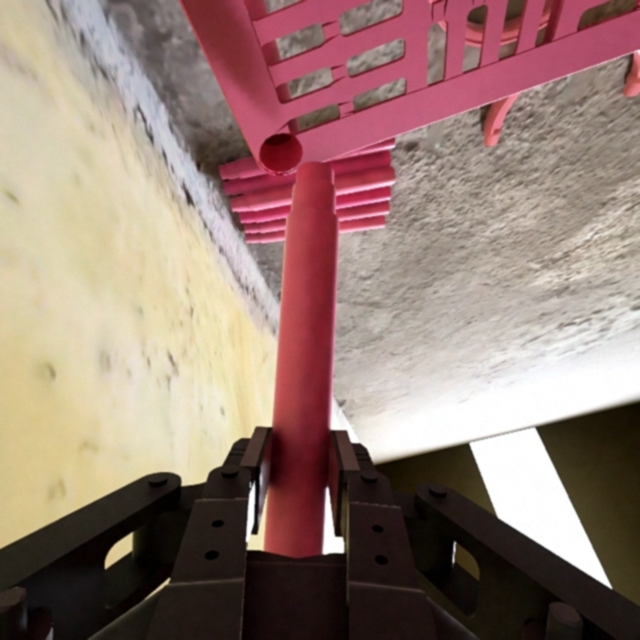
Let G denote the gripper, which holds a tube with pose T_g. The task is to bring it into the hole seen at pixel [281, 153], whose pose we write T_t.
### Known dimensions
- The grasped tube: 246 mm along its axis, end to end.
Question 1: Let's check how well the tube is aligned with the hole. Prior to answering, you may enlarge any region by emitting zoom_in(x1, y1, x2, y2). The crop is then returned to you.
zoom_in(190, 60, 440, 310)
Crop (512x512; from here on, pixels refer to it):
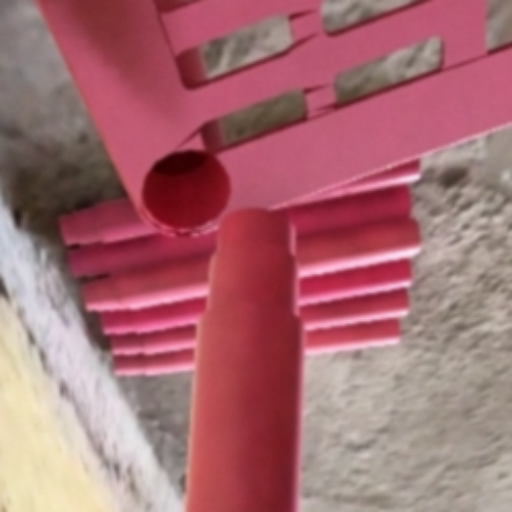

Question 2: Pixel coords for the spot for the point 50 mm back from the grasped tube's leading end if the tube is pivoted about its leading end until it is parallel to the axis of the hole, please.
(303, 394)

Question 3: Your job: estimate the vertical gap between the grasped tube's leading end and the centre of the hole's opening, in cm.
1.43 cm

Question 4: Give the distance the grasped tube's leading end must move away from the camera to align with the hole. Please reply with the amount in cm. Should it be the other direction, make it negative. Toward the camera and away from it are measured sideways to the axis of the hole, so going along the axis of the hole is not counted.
-0.46

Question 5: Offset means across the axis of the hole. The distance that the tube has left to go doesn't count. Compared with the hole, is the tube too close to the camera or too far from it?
Too far

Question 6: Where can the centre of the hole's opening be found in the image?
(186, 191)

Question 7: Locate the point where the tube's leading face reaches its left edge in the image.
(219, 232)

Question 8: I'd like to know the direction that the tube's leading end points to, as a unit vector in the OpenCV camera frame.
[0.05, -0.98, 0.20]

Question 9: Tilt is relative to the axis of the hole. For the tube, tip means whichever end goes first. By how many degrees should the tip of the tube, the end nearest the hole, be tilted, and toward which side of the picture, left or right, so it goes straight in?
16° to the left

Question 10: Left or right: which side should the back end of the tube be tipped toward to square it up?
Right

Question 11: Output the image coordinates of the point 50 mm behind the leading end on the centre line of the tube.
(245, 434)

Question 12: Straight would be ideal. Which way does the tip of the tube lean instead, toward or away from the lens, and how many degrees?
Toward the lens, 16°

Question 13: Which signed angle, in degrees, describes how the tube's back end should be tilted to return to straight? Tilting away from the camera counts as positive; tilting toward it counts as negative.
-16°

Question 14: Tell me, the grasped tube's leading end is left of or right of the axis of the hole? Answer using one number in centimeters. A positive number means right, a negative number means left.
1.37

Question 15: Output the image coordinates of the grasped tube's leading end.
(256, 231)

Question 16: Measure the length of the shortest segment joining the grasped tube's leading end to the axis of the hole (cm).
1.45 cm
